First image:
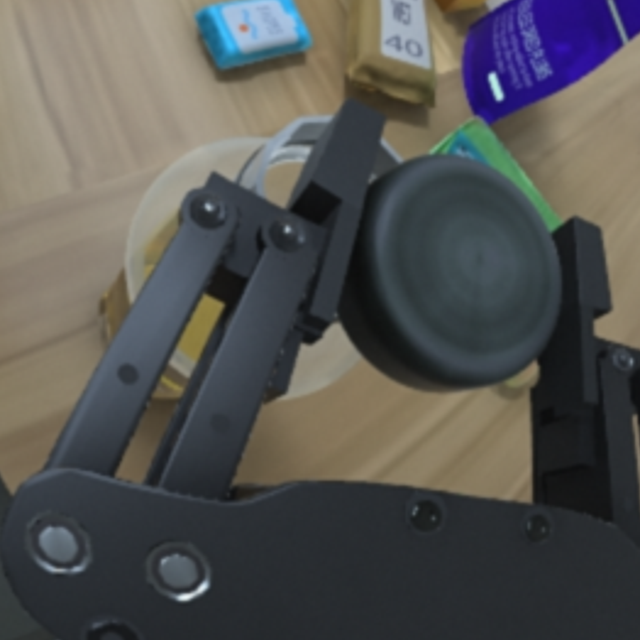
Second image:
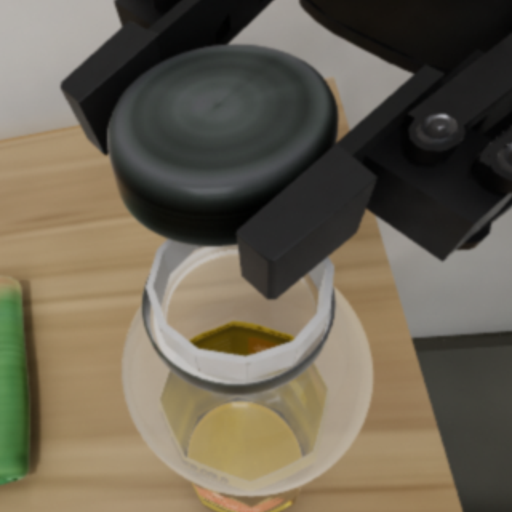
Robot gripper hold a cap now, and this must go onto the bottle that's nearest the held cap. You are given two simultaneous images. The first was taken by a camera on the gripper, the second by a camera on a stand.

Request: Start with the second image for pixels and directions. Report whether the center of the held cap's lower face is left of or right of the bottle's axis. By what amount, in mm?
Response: 2 mm left
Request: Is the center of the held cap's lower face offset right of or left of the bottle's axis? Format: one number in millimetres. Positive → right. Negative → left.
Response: -2
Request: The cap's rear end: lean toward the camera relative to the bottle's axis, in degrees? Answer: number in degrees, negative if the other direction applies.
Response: 0
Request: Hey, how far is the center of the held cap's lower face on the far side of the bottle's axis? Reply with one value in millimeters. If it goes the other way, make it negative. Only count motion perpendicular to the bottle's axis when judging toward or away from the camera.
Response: 22
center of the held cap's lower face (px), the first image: (435, 278)
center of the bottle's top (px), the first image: (344, 196)
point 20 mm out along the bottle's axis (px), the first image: (399, 153)
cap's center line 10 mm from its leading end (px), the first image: (468, 264)
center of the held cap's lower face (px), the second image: (218, 163)
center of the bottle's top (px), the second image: (236, 277)
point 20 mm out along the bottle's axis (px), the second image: (234, 206)
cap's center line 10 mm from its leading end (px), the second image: (217, 120)
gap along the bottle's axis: 9 mm
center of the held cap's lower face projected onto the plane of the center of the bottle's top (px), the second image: (220, 194)
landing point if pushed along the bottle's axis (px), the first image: (409, 289)
